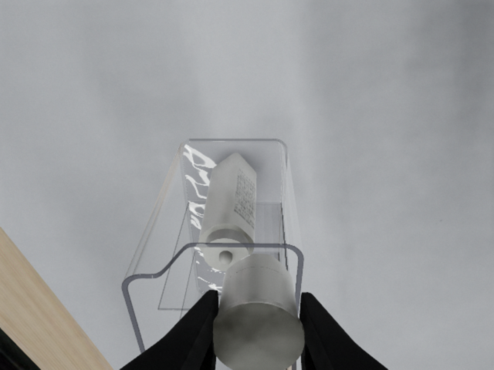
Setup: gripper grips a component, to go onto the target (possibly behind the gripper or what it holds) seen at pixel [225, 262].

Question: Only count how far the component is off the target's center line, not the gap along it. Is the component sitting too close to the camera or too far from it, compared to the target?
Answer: Too close
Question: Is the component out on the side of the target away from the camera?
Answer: No
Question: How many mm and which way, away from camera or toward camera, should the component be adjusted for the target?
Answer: 10.9 mm away from the camera.
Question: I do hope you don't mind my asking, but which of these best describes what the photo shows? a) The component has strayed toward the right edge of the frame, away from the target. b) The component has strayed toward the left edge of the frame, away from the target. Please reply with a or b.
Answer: a
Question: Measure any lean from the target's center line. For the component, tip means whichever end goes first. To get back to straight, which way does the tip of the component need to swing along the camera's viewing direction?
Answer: Toward the camera
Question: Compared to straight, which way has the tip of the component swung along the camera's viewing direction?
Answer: Away from the camera
